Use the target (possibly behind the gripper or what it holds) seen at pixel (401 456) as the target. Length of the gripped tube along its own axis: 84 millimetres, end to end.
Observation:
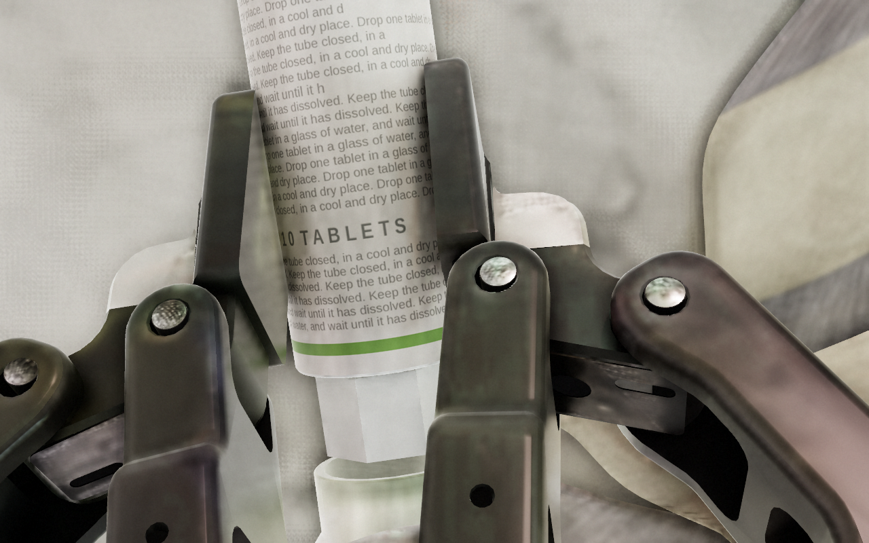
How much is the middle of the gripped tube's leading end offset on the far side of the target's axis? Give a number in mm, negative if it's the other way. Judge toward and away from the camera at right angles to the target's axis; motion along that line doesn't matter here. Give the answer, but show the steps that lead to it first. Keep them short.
Leading end at (397, 438), target at (401, 456)
Gap along the axis ≈ 3.5 mm
Pushed straight in, it lands at (401, 460)
Its miss has a component of 3.3 px to the near side
Scale that way ≈ 1.4 px/mm
Offset = 3.3 / 1.4 = 2.4 mm
Final answer: -2.4
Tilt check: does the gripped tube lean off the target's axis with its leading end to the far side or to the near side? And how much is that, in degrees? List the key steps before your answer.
If it were straight, the gripped tube would be seen about 78° from end-on
It's seen about 74° from end-on
Its tail end leans 78 - 74 = 4° to the near side, so its leading end points to the far side
Final answer: far side, 4 degrees
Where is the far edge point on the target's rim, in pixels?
(398, 440)
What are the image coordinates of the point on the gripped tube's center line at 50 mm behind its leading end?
(352, 126)
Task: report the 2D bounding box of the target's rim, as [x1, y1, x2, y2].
[324, 436, 478, 479]
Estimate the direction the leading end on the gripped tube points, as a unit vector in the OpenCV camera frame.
[0.14, 0.98, 0.13]
